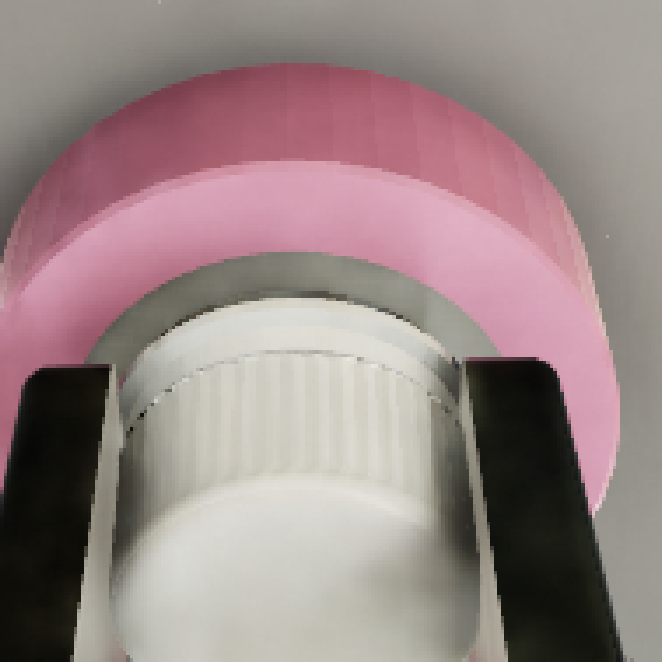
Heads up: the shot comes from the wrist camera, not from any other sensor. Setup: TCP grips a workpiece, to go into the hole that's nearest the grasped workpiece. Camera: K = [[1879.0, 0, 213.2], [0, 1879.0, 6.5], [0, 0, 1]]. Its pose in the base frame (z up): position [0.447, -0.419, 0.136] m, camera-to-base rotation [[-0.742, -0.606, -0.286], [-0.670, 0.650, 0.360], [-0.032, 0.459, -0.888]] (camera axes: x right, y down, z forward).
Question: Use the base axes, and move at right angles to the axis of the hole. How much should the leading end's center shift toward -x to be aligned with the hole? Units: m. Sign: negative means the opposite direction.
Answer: 0.006
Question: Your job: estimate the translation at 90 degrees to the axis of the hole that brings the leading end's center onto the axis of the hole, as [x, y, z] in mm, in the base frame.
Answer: [-6.3, 6.7, 0.0]
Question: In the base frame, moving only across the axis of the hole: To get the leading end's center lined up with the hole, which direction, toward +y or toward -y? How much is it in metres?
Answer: +y, 0.007 m
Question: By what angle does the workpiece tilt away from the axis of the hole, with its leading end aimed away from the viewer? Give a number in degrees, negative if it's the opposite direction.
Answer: -7.6
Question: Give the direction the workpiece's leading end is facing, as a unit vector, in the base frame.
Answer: [0.10, -0.09, -0.99]
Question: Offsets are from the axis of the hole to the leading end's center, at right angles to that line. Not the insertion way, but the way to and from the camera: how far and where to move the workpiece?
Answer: 9 mm farther from the camera
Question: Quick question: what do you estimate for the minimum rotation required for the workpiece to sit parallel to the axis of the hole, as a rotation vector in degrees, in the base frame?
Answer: [5, 6, 0]
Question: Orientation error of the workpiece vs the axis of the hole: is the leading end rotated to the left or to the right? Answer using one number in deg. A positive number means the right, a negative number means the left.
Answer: -0.7
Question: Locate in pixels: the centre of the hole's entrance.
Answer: (294,439)
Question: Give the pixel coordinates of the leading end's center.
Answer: (294,430)
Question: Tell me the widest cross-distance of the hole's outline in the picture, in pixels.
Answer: 367 px
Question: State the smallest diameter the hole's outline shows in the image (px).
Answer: 286 px
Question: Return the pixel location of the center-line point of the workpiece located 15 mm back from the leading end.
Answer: (298,600)
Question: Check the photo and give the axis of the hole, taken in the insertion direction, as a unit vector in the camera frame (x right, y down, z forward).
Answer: [0.03, -0.46, 0.89]
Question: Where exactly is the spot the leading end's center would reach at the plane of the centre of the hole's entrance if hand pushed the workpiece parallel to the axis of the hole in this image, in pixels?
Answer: (293,347)
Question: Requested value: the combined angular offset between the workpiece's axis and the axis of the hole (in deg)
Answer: 7.7°
